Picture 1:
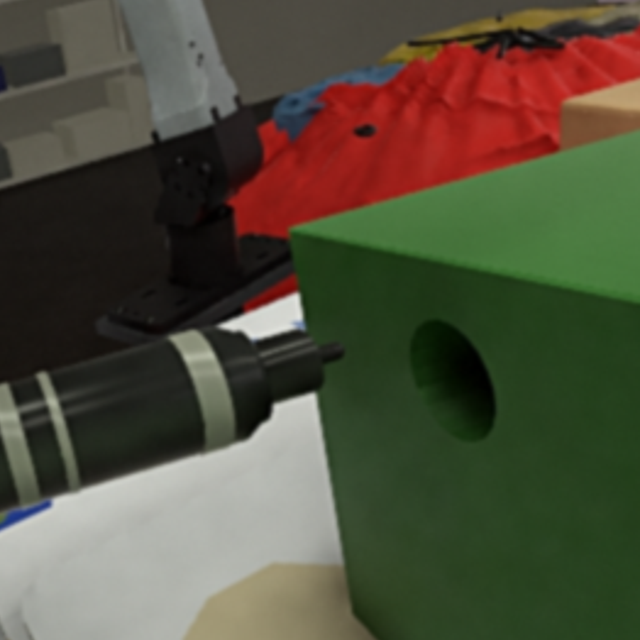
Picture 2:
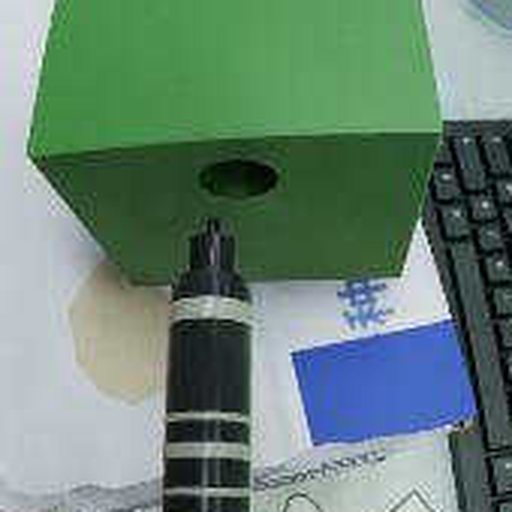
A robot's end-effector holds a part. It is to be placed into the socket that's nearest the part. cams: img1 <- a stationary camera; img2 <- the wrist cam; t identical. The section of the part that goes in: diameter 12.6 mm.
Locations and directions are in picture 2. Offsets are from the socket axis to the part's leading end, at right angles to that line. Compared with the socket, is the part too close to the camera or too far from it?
Too close
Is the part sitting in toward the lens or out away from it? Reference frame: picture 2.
in
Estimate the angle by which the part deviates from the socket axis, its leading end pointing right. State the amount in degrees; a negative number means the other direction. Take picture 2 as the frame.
0
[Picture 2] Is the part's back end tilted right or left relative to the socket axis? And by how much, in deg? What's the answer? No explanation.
0 degrees
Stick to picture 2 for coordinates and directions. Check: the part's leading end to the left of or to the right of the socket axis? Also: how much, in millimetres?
3.8 mm left
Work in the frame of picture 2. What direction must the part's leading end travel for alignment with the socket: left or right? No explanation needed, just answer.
right
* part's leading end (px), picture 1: (343, 348)
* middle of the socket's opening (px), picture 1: (449, 380)
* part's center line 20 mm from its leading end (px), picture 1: (164, 401)
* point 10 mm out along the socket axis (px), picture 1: (361, 407)
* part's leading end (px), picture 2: (213, 217)
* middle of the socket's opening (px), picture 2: (238, 179)
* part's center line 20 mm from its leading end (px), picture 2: (210, 342)
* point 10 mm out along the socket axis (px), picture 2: (237, 234)
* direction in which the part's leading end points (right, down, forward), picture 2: [0.01, -0.97, 0.23]
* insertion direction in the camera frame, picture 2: [0.01, -0.97, 0.23]
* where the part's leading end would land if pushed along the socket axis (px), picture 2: (214, 164)
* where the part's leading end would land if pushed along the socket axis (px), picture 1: (425, 324)
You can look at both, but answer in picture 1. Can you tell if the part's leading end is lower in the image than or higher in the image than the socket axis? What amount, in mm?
6.3 mm higher
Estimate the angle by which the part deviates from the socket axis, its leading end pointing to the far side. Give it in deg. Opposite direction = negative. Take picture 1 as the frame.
0
